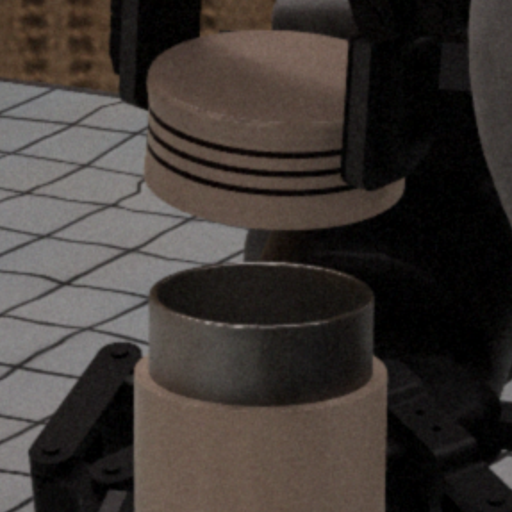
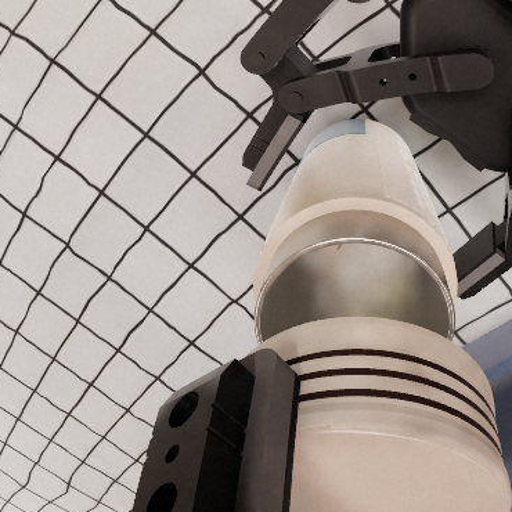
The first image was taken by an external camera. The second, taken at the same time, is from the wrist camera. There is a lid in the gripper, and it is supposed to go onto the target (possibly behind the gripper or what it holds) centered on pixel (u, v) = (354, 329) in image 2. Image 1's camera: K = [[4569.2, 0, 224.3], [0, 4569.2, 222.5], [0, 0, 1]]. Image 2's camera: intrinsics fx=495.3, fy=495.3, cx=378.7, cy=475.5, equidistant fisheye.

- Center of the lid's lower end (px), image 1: (274,178)
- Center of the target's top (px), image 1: (261,292)
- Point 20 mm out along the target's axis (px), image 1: (262,214)
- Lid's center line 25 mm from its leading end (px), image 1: (279,82)
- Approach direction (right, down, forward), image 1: [0.00, 0.96, 0.28]
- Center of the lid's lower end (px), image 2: (358,421)
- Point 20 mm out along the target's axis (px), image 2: (354,375)
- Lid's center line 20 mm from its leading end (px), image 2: (357,496)
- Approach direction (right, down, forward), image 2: [-0.03, -0.77, 0.64]
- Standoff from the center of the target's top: 0.0303 m
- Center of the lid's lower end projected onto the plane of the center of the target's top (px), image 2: (358,346)
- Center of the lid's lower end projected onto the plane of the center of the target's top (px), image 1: (273,298)
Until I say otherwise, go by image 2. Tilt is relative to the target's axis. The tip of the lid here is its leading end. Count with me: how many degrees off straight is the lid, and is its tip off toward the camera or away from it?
7 degrees, toward the camera.
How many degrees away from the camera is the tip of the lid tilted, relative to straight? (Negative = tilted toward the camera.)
-7°
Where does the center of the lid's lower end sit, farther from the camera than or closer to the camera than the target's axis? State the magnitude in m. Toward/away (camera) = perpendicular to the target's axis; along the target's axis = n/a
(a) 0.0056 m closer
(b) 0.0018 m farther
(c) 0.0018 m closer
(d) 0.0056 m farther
d
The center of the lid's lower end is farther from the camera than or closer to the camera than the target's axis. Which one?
Farther
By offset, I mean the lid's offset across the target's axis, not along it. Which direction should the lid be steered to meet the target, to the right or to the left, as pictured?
It should be steered to the left.
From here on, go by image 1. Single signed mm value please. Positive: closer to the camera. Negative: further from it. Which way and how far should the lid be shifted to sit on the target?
-4.9
